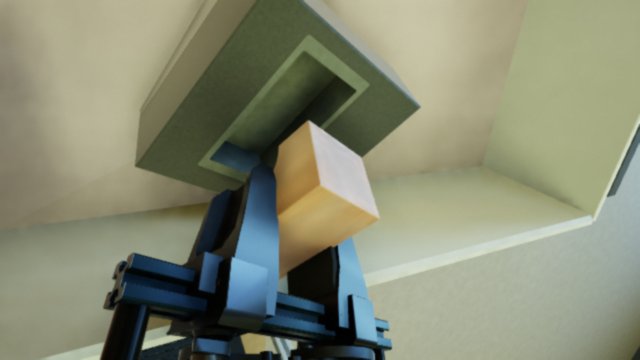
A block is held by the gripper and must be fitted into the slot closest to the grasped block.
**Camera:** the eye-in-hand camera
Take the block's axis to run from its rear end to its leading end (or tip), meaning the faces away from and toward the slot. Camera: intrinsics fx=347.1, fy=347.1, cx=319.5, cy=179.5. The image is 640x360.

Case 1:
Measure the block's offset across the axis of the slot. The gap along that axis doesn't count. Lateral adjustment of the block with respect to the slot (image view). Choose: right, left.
Right
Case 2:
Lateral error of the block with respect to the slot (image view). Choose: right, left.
Left
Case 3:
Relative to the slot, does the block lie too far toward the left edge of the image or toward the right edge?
It lies too far toward the left edge.
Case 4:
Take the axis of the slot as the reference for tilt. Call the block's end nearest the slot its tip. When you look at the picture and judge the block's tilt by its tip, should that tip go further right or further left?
The tip should go further left.
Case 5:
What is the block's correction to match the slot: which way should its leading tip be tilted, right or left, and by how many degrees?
Left, 7 degrees
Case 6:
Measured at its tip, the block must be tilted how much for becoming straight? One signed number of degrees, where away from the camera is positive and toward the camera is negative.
-2°
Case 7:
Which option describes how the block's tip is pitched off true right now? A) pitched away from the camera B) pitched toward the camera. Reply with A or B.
A
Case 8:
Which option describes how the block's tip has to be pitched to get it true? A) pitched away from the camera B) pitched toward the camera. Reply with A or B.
B
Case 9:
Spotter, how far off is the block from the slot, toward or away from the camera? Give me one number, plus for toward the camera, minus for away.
-10 mm
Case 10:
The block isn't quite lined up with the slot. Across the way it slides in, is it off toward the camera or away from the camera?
away
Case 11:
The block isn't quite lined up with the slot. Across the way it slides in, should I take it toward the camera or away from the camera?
toward
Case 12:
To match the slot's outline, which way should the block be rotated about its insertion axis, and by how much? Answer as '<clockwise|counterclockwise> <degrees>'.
counterclockwise 2
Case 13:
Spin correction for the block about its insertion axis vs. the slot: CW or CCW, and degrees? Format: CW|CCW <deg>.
CCW 2
